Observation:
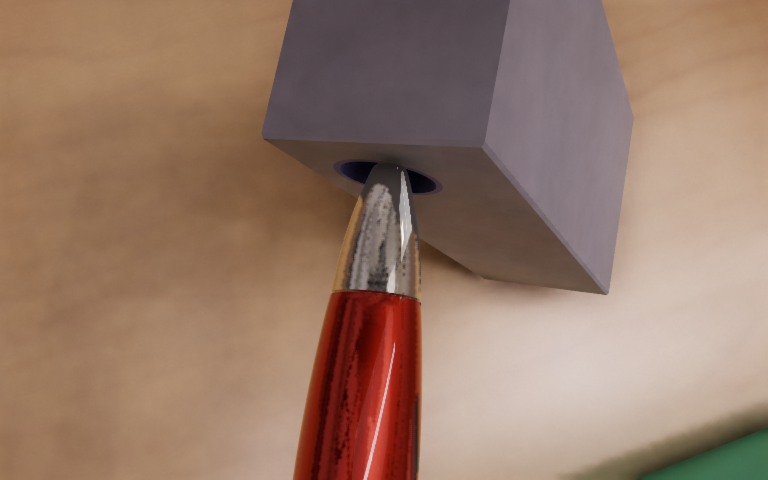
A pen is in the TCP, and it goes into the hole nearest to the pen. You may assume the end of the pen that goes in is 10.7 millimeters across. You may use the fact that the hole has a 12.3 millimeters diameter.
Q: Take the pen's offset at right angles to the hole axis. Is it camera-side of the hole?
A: Yes.
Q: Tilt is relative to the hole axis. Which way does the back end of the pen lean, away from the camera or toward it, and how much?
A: Toward the camera, 2 degrees.
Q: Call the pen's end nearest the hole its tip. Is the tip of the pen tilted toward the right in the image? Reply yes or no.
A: no
